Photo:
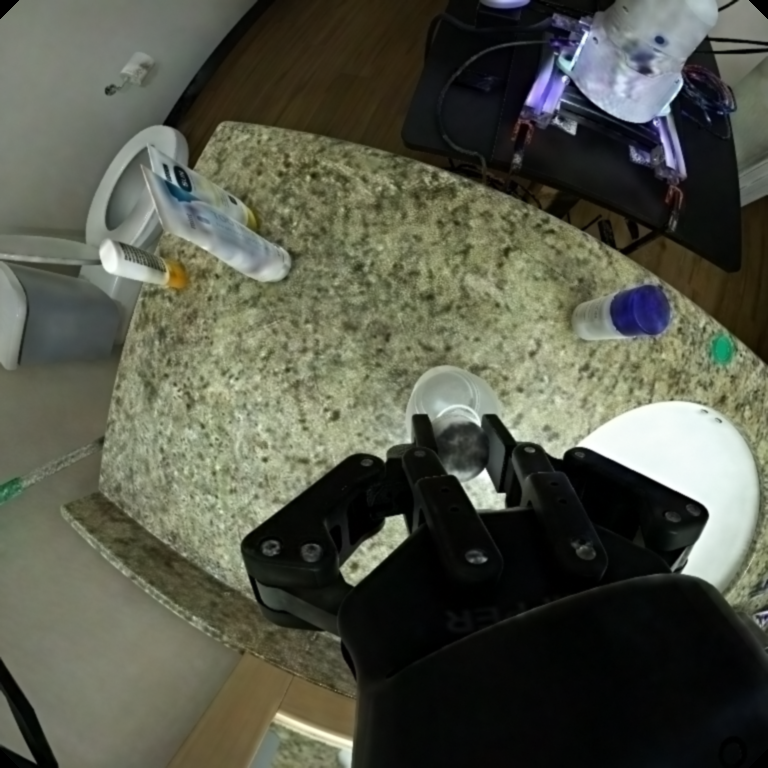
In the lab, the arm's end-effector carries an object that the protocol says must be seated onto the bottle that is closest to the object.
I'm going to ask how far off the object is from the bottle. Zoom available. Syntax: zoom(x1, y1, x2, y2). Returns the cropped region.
zoom(360, 360, 490, 490)
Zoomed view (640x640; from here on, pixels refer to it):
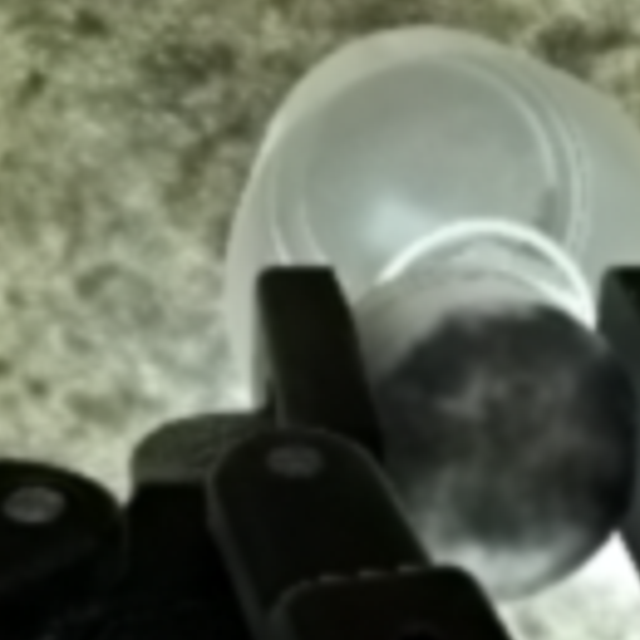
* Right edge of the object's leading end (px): (591, 399)
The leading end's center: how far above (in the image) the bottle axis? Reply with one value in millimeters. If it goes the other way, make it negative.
0
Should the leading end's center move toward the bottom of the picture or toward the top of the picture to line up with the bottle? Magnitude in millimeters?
0 mm
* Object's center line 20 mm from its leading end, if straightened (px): (465, 452)
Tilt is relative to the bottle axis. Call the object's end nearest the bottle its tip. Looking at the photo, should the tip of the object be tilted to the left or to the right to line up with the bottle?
To the right.
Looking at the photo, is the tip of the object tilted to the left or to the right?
To the left.
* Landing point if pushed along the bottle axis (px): (445, 378)
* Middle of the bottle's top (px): (496, 374)
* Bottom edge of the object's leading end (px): (446, 539)
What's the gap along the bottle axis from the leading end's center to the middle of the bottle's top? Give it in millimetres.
Unclear when looking along the axis: roughly 3 to 23 mm. A look from the side would settle it.
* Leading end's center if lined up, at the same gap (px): (506, 398)
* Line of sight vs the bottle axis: 13°
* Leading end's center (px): (452, 402)
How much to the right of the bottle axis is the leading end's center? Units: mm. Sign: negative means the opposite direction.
-5
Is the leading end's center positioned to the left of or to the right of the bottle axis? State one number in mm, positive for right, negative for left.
-5
